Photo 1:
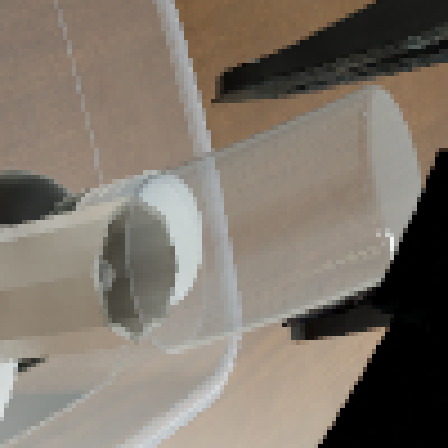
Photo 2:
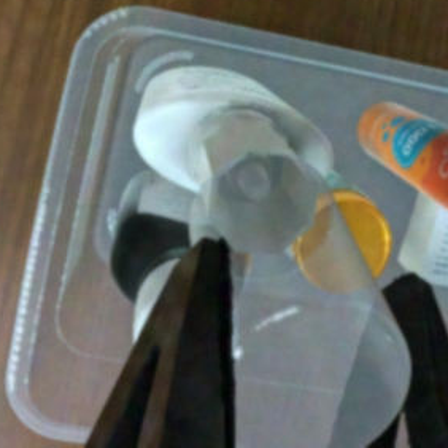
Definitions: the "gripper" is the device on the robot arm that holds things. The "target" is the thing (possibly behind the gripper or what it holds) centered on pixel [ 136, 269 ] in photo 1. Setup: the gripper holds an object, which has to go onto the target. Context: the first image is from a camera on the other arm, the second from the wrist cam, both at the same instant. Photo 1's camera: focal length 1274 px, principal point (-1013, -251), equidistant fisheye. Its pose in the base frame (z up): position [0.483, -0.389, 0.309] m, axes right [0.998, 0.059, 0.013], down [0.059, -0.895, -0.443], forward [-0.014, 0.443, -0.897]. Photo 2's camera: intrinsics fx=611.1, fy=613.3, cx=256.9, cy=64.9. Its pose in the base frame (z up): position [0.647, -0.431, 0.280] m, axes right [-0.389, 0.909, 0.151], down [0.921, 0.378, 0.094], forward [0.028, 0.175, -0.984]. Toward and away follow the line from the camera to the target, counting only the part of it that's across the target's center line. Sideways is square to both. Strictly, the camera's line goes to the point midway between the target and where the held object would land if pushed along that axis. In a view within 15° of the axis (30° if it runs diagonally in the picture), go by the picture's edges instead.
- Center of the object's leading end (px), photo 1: (168, 263)
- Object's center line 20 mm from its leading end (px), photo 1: (262, 229)
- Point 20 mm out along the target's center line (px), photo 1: (221, 250)
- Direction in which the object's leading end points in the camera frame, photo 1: [-0.21, 0.50, 0.84]
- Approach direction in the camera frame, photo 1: [-0.01, 0.44, 0.90]
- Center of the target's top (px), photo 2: (263, 200)
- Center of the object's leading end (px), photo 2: (262, 219)
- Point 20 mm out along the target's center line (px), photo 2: (280, 233)
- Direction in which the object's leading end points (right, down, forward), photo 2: [-0.15, -0.30, 0.94]
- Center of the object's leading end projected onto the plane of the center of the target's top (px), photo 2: (258, 210)
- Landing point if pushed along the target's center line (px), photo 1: (144, 268)
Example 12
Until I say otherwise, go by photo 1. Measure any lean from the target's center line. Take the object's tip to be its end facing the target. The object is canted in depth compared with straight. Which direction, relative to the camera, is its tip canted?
Toward the camera
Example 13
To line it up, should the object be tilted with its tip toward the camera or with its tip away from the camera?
Tilt it 11° with its tip away from the camera.
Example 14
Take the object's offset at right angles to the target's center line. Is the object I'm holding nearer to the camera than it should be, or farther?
It's farther than it should be.
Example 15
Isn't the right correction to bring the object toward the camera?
Yes
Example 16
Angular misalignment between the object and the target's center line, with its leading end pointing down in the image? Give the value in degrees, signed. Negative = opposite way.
+5
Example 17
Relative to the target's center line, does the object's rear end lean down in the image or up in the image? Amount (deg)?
5° up
